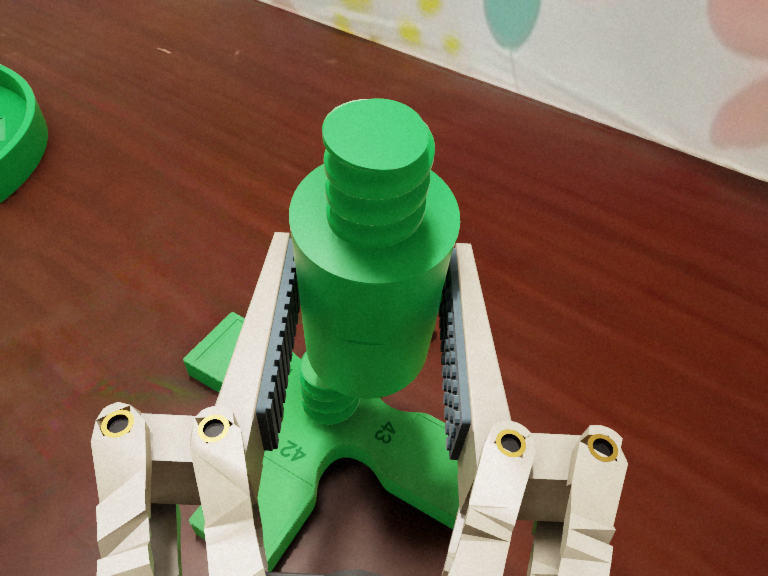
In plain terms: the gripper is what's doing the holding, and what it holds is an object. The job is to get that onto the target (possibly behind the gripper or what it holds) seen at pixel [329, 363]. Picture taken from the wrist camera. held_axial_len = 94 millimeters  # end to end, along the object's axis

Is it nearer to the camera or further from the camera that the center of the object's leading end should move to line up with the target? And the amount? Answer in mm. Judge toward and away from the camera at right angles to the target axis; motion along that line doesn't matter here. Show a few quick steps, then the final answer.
Lower end at [367, 341], target at [329, 363]
Gap along the axis ≈ 21.1 mm
Pushed straight on, it lands at [365, 375]
Its miss has a component of 12.4 px nearer to the camera
Scale that way ≈ 2.22 px/mm
Offset = 12.4 / 2.22 = 5.6 mm
So: 5.6 mm further

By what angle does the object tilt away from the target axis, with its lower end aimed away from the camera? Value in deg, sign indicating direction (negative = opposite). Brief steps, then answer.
Lower end at [367, 341]
50 mm back along its center line: [372, 253]
If it were straight, that would be at [371, 231]
The difference has a component of 20.3 px nearer to the camera
At about 2.47 px/mm, that's 20.3 / 2.47 = 8.2 mm
Its back end leans asin(8.2 / 50) = 9° that way, so its lower end points further from the camera
So: 9

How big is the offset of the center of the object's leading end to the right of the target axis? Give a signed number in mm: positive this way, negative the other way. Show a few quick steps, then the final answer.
Lower end at [367, 341], target at [329, 363]
Gap along the axis ≈ 21.1 mm
Pushed straight on, it lands at [365, 375]
Its miss has a component of 36.9 px to the right
Scale that way ≈ 2.68 px/mm
Offset = 36.9 / 2.68 = 13.8 mm
So: 13.8

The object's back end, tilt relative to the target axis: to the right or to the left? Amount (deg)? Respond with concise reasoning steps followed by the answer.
Lower end at [367, 341]
50 mm back along its center line: [372, 253]
If it were straight, that would be at [371, 231]
The difference has a component of 0.0 px to the left
At about 3.63 px/mm, that's 0.0 / 3.63 = 0.0 mm
Its back end leans asin(0.0 / 50) = 0° that way
So: 0 degrees
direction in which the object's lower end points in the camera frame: [-0.05, 0.55, 0.83]
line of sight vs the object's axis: 28 degrees
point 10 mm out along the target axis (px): [328, 347]
